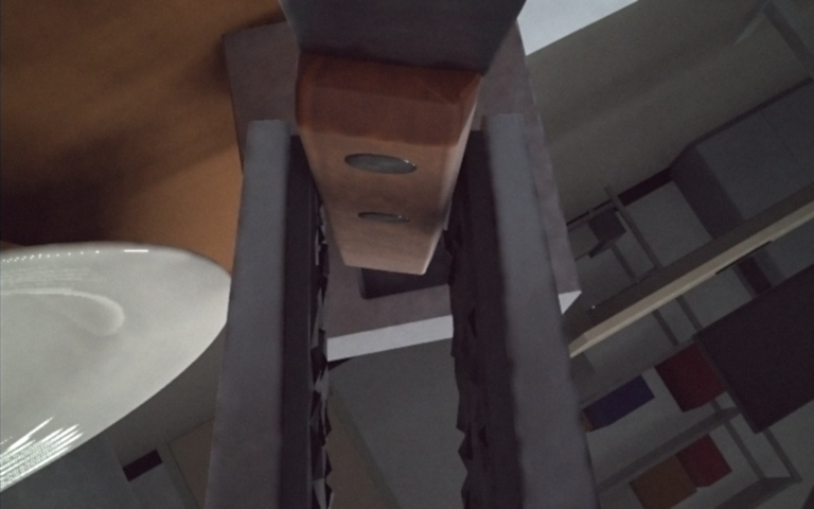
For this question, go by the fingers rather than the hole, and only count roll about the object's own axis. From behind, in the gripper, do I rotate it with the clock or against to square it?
against

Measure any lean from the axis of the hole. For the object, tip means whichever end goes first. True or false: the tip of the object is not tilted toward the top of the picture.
False

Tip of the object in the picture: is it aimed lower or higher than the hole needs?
higher

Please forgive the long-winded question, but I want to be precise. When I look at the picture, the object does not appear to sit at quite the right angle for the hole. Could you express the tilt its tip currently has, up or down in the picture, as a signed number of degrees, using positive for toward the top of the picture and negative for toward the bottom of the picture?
+6°

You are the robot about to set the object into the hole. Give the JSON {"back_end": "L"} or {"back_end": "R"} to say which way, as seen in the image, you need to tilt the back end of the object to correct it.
{"back_end": "L"}

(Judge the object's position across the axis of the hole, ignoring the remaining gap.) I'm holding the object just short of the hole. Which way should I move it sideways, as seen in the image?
Right.

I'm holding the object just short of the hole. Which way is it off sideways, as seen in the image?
Left.

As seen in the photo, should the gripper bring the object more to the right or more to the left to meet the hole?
It should bring it more to the right.

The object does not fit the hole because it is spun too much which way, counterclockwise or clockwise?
clockwise
